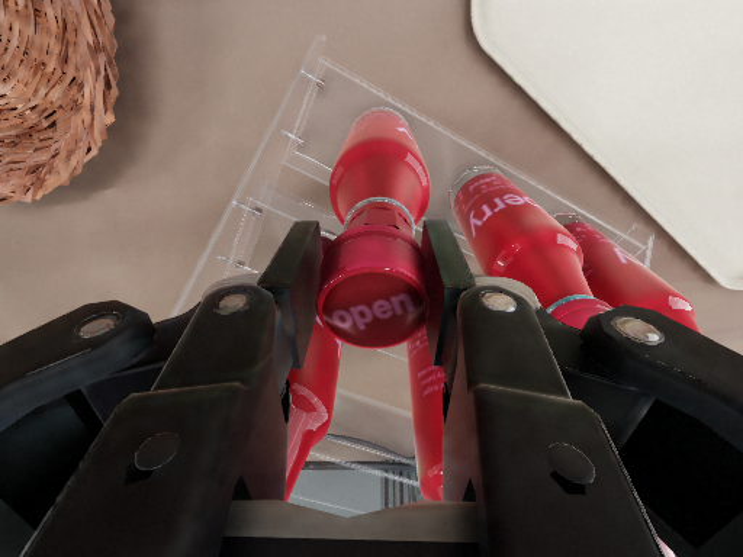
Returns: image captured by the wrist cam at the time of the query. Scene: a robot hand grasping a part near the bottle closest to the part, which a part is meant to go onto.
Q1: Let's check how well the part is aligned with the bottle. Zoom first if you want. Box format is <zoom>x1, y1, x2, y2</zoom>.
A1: <zoom>300, 150, 480, 330</zoom>
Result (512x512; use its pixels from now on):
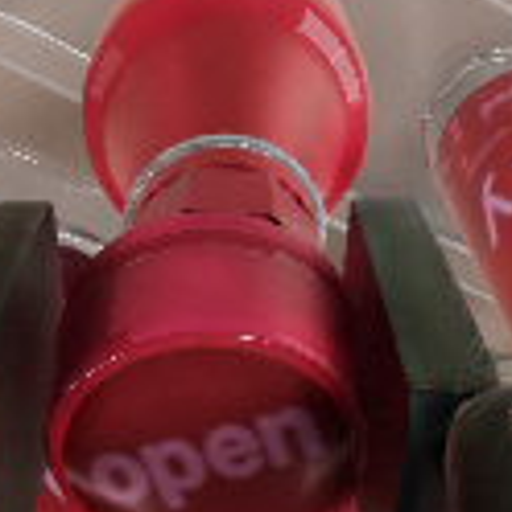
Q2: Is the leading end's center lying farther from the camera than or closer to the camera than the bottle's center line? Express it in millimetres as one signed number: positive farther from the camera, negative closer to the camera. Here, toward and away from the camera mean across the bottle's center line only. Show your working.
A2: Leading end at (208, 342), bottle at (221, 303)
Gap along the axis ≈ 13.4 mm
Pushed straight on, it lands at (211, 279)
Its miss has a component of 23.3 px closer to the camera
Scale that way ≈ 7.82 px/mm
Offset = 23.3 / 7.82 = 3.0 mm
Answer: -3.0
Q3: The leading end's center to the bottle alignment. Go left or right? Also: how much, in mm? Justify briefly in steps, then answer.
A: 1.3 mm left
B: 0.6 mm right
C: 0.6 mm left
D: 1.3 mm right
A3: Leading end at (208, 342), bottle at (221, 303)
Gap along the axis ≈ 13.4 mm
Pushed straight on, it lands at (211, 279)
Its miss has a component of 11.4 px left
Scale that way ≈ 8.95 px/mm
Offset = 11.4 / 8.95 = 1.3 mm
Answer: D
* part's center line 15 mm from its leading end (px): (207, 443)
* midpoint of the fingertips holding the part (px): (211, 301)
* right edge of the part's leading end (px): (357, 344)
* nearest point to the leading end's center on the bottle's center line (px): (221, 367)
